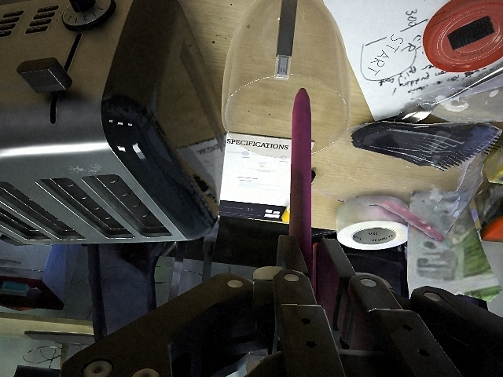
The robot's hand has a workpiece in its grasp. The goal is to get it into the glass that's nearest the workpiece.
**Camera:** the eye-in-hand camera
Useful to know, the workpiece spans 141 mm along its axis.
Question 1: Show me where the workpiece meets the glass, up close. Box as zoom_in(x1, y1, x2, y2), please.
zoom_in(150, 0, 440, 290)
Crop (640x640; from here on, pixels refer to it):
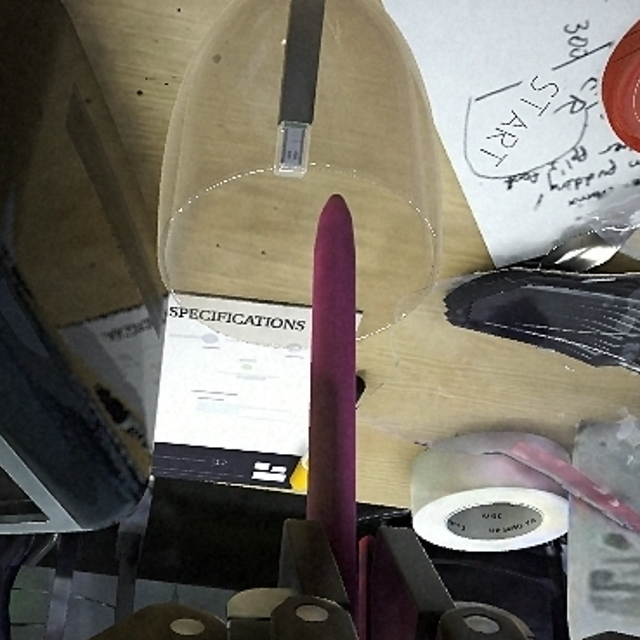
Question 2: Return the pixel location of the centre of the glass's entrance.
(297, 269)
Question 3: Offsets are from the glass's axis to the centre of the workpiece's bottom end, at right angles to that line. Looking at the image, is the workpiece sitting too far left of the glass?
No
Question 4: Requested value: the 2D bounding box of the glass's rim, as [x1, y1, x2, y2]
[165, 169, 433, 346]
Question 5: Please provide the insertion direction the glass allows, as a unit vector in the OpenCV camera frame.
[0.06, -0.86, 0.50]
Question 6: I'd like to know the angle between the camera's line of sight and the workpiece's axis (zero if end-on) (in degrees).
50°
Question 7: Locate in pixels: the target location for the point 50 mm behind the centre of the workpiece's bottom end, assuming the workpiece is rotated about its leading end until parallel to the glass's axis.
(338, 365)
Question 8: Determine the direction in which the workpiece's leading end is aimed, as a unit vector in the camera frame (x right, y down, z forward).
[0.07, -0.90, 0.42]
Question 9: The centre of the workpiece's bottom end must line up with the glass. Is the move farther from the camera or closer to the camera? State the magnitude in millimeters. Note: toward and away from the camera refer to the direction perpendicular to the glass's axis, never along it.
farther, 30.9 mm
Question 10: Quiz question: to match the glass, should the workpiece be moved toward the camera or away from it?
Away from it
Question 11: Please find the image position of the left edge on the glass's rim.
(165, 271)
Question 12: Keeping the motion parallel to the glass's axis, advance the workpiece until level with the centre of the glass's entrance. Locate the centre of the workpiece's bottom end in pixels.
(336, 187)
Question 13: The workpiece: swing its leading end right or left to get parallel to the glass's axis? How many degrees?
left, 1°
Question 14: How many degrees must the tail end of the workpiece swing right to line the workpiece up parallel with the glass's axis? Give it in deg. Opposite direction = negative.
1
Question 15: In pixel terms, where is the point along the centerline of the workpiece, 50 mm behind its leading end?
(334, 375)
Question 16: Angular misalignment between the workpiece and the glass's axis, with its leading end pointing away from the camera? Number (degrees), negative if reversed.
-5
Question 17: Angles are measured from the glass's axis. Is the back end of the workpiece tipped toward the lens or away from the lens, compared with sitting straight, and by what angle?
Away from the lens, 5°
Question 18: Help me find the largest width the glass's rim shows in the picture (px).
269 px
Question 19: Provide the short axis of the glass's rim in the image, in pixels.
177 px
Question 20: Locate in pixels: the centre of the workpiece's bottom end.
(336, 195)
